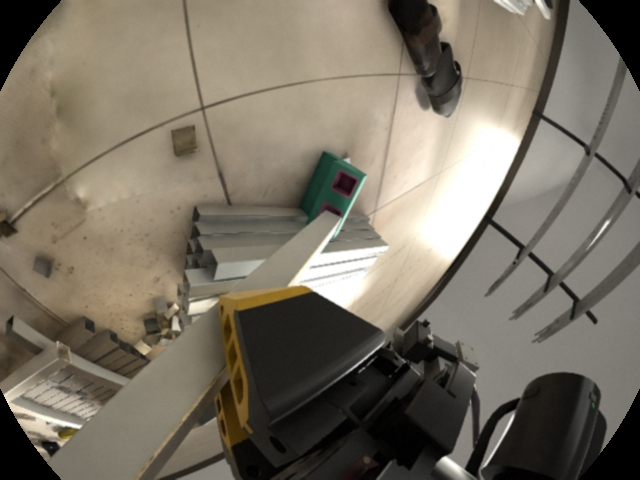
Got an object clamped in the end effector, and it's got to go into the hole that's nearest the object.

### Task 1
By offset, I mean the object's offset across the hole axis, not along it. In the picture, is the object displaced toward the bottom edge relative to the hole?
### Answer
Yes
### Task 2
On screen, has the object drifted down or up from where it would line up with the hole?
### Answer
Down
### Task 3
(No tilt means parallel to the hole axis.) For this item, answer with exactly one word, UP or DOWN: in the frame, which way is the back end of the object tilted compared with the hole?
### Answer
UP
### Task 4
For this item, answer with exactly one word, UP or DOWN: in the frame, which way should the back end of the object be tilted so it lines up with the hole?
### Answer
DOWN
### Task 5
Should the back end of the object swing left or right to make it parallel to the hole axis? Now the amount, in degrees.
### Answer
left, 7 degrees
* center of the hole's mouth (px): (329, 215)
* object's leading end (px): (330, 221)
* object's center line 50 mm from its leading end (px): (320, 232)
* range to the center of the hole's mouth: 31.7 cm
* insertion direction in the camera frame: [0.36, -0.32, 0.87]
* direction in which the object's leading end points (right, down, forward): [0.25, -0.31, 0.92]
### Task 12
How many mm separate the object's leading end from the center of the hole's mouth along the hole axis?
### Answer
Can't tell exactly at this size: about 0 to 33 mm. A closer look would help.
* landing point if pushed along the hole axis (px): (333, 219)
